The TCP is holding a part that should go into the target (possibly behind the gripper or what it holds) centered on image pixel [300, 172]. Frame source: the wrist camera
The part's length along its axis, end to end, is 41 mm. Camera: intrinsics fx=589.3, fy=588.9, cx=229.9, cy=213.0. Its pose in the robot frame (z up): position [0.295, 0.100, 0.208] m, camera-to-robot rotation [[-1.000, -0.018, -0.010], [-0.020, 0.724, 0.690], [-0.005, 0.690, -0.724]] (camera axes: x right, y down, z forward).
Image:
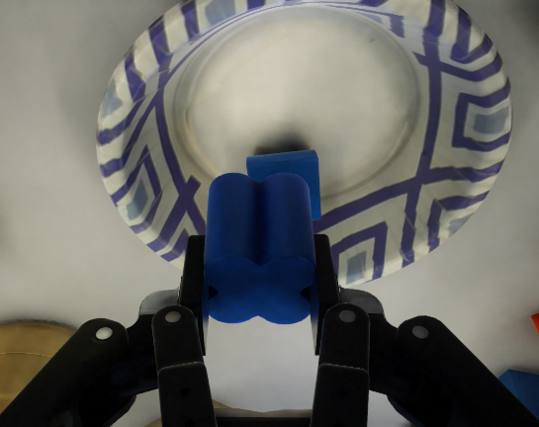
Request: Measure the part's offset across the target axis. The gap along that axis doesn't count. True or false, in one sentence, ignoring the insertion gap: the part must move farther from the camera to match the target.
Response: False, it must not move farther from the camera.
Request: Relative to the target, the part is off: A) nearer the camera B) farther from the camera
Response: B
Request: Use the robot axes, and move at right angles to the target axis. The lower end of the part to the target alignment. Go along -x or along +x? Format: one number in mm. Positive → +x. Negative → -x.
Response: -15.3
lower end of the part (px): (258, 208)
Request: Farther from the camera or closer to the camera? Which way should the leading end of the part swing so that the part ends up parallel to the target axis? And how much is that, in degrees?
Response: farther, 0.5°
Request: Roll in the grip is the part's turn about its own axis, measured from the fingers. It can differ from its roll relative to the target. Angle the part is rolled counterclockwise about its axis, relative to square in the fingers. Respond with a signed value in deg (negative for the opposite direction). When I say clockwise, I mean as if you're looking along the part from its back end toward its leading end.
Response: -0.4
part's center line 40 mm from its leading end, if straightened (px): (261, 293)
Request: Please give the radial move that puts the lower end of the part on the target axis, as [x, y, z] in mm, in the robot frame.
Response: [-15.3, -11.6, 0.0]
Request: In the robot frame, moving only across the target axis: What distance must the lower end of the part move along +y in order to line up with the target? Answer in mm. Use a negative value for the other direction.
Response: -11.6
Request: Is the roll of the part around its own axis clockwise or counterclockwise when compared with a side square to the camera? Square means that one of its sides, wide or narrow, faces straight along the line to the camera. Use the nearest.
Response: clockwise
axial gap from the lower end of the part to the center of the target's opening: 7.8 mm
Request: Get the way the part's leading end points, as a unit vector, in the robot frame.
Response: [-0.01, -0.01, -1.00]
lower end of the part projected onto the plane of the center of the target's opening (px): (257, 195)
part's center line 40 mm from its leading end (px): (260, 293)
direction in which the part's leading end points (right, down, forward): [0.02, -0.70, 0.72]
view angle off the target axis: 40.0°
